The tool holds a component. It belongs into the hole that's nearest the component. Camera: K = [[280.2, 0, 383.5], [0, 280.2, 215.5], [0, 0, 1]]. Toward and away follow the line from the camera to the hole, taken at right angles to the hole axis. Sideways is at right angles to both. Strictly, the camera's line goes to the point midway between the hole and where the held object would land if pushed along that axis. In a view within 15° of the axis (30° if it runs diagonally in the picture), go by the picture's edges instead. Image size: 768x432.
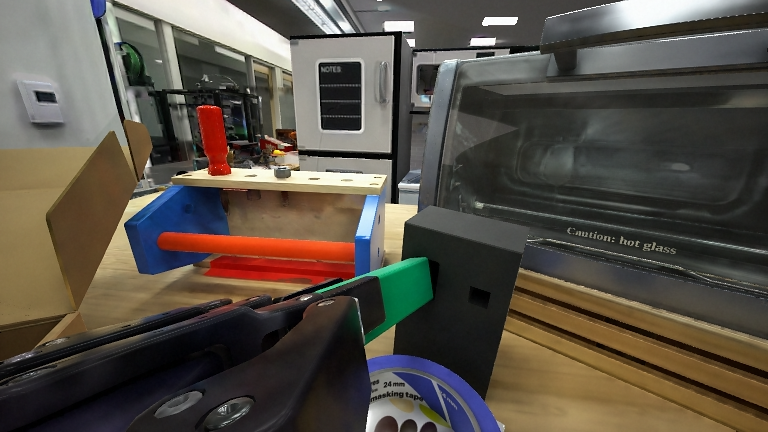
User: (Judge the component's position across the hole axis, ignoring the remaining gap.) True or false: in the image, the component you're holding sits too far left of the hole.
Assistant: True

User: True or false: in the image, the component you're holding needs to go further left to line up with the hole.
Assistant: False

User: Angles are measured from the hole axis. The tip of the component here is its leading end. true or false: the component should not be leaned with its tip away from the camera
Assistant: true

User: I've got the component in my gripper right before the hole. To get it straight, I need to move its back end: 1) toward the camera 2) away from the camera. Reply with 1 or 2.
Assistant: 2

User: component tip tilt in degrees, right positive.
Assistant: 10

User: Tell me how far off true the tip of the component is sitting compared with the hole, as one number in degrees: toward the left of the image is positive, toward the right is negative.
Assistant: -10°

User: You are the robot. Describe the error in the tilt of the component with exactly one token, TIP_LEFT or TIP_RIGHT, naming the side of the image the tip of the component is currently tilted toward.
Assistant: TIP_RIGHT

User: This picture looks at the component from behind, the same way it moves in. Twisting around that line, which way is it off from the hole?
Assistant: Counterclockwise.

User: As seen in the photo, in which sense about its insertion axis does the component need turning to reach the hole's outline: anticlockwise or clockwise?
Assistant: clockwise

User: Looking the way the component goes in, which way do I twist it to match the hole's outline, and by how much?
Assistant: Clockwise, 21°
